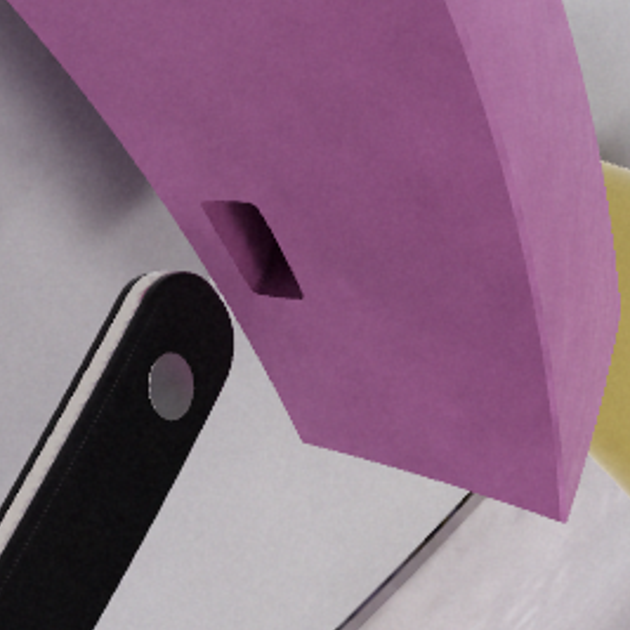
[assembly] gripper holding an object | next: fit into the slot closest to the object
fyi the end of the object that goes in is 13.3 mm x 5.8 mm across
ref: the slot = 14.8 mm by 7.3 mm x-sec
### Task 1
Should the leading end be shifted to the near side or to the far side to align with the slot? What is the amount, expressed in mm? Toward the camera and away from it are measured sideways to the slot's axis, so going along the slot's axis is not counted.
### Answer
far side, 3.4 mm
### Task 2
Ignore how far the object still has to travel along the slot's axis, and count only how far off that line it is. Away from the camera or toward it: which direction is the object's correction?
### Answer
Away from the camera.
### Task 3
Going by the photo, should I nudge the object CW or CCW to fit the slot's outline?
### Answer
Nudge it 7° CW.
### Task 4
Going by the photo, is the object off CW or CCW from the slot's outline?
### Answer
It's off 7° CCW.
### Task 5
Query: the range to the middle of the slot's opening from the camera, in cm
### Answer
10.3 cm
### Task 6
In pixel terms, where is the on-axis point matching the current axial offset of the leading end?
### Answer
x=221, y=319
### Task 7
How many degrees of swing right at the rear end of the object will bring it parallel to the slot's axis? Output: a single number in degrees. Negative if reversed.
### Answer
0
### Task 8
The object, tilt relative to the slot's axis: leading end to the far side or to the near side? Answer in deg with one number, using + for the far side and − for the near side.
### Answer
0
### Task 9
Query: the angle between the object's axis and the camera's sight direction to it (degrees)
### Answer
58°
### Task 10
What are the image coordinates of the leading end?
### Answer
x=199, y=288
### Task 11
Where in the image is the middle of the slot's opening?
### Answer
x=254, y=251
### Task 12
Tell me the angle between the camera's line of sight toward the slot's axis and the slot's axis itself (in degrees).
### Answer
54°
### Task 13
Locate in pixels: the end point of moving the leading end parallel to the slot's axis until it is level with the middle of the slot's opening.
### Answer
x=233, y=219
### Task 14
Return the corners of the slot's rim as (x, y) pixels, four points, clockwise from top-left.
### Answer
x=196, y=200, x=255, y=201, x=307, y=301, x=252, y=294
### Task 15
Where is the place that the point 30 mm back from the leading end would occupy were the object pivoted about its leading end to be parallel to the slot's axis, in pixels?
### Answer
x=65, y=537
